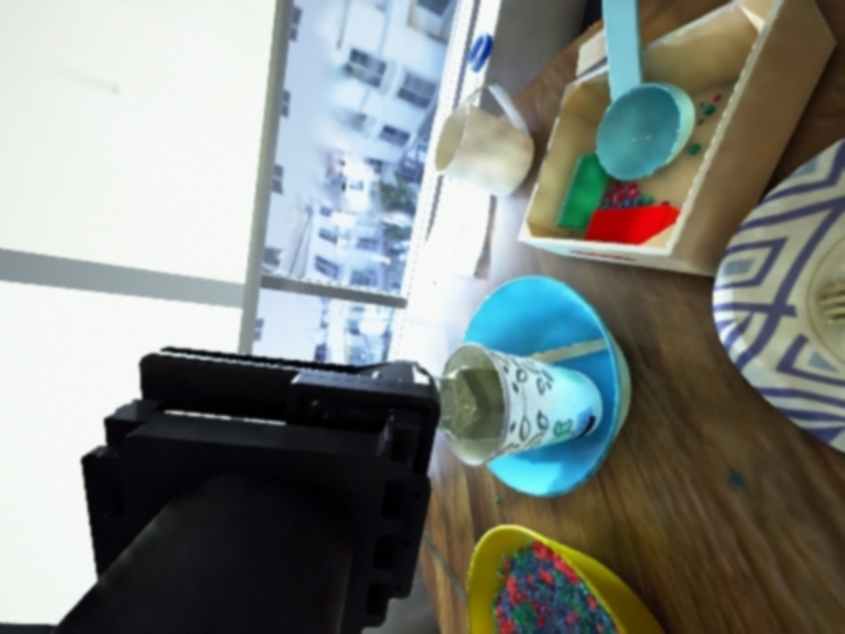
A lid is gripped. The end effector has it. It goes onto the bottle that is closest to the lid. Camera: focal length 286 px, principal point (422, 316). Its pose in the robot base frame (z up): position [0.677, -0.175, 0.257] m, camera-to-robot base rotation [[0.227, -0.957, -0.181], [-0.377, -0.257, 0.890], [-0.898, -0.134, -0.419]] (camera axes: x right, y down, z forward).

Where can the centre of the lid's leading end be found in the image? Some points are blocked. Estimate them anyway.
(419, 400)

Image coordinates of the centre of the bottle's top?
(430, 402)

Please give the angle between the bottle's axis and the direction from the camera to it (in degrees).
62

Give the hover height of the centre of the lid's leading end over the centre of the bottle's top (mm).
15.9

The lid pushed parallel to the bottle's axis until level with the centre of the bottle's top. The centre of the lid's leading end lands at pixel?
(441, 400)

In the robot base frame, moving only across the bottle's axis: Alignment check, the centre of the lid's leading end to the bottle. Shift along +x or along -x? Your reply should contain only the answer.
-x

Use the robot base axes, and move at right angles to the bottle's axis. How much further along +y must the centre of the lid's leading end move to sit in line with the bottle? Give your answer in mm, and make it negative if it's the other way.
+12.2

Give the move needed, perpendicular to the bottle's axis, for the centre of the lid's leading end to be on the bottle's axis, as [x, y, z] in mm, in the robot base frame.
[-8.5, 12.2, 0.0]

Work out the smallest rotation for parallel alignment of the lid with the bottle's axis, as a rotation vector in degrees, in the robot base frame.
[-11, 5, 0]

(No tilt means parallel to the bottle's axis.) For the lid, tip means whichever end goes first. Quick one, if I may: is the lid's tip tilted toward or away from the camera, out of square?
Away

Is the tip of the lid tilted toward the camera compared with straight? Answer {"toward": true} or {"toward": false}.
{"toward": false}

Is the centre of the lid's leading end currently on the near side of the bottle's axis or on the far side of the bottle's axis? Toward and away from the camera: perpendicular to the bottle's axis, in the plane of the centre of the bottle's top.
Near side

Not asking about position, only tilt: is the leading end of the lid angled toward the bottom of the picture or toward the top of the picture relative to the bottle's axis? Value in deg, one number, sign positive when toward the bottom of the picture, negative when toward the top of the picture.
-9

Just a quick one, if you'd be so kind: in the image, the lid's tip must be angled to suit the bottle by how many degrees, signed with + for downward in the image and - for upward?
+9°

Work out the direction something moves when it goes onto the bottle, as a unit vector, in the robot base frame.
[0.00, 0.00, -1.00]
